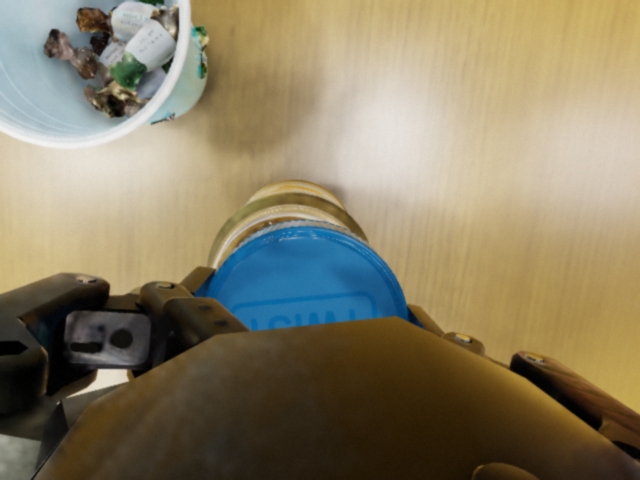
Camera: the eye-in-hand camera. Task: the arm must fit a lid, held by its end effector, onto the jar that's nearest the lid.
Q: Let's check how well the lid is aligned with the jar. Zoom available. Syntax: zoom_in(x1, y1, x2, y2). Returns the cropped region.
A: zoom_in(120, 160, 440, 480)
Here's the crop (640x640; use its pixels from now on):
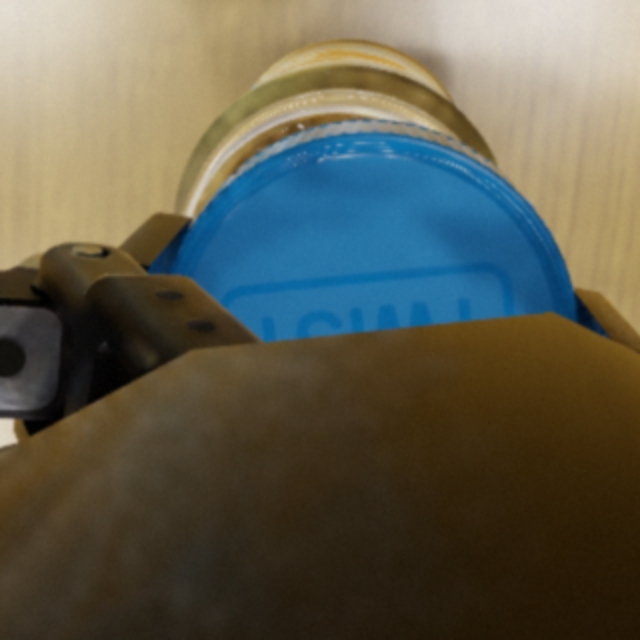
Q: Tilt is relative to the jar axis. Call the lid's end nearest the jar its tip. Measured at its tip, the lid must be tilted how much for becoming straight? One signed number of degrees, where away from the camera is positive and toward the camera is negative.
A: -3.6°
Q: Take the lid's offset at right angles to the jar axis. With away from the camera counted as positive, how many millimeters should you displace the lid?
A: -5.7 mm
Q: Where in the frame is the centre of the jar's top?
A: (340, 265)
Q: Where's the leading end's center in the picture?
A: (368, 310)
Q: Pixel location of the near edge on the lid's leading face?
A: (373, 118)
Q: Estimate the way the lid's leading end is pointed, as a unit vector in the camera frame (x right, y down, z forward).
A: [-0.04, -0.13, 0.99]
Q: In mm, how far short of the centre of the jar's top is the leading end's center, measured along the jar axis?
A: 9.7 mm
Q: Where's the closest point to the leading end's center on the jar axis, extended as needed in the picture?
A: (339, 281)
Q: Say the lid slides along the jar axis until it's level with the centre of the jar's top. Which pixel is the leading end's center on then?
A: (368, 293)
